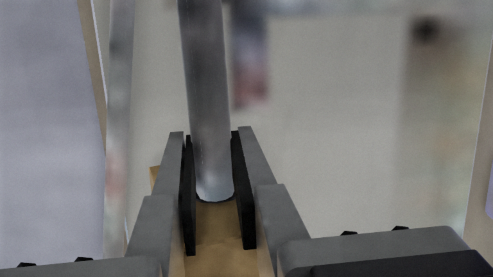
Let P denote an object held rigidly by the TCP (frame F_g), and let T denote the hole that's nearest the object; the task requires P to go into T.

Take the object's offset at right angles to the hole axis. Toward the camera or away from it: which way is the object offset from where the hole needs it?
Toward
